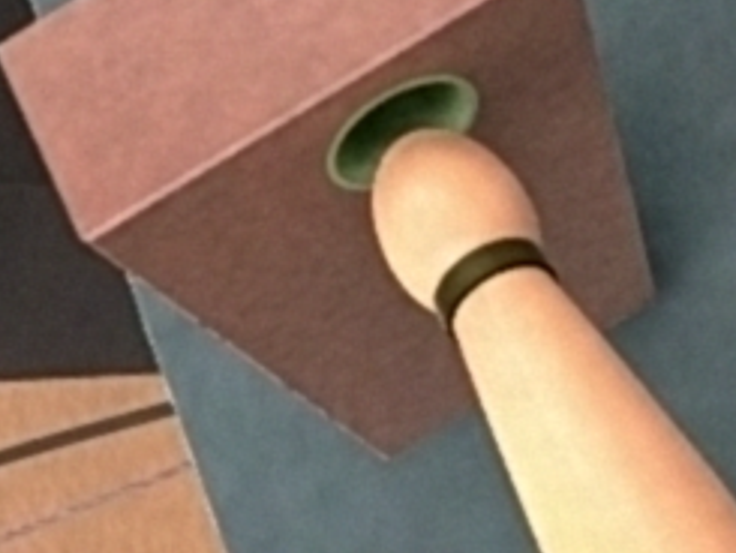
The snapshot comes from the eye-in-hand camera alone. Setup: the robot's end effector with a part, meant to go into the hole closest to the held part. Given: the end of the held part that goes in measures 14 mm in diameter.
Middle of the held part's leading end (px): (410, 148)
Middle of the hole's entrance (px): (403, 135)
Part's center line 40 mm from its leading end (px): (608, 481)
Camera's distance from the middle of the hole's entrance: 12.2 cm
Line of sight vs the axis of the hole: 59.9°
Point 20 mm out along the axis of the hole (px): (504, 302)
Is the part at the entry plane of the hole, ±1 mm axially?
Yes
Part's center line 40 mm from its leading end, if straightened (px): (623, 505)
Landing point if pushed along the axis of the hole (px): (407, 143)
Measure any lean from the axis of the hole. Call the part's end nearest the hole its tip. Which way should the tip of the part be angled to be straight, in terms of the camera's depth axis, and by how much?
Toward the camera, 11.2°
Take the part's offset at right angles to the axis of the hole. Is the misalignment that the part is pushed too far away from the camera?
Yes
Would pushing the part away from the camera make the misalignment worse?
Yes
